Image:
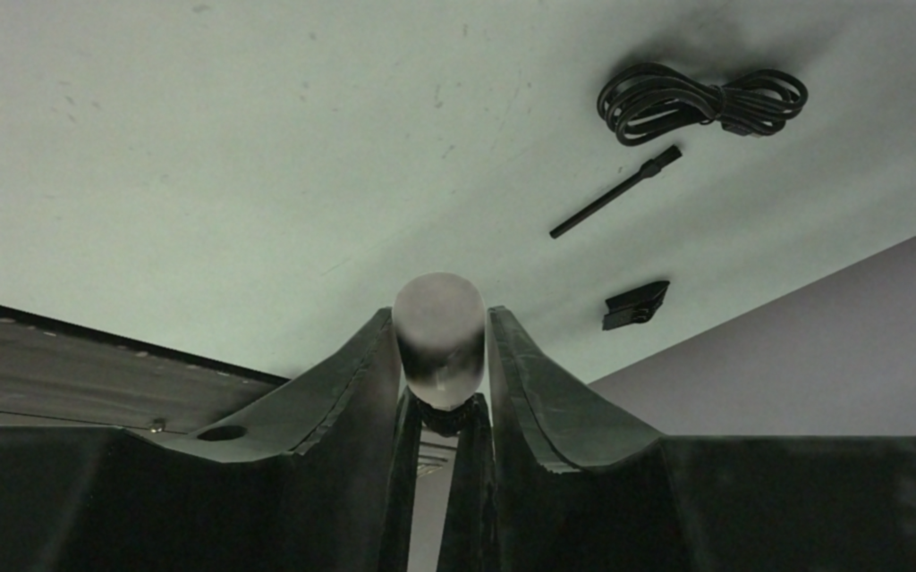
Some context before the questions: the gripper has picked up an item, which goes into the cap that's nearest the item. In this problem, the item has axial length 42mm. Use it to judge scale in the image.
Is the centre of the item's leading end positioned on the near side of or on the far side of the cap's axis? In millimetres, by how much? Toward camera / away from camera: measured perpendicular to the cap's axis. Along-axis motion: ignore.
0 mm
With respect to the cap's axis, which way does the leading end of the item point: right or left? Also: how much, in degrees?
Right, 1.1°
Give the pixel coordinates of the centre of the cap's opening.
(445, 393)
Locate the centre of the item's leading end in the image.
(446, 390)
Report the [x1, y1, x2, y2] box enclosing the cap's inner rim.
[420, 371, 469, 416]
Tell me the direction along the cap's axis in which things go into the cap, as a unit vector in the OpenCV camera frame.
[0.01, 0.58, 0.82]
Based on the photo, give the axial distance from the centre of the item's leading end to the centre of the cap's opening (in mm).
3 mm
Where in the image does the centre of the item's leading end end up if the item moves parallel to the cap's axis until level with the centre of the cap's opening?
(446, 394)
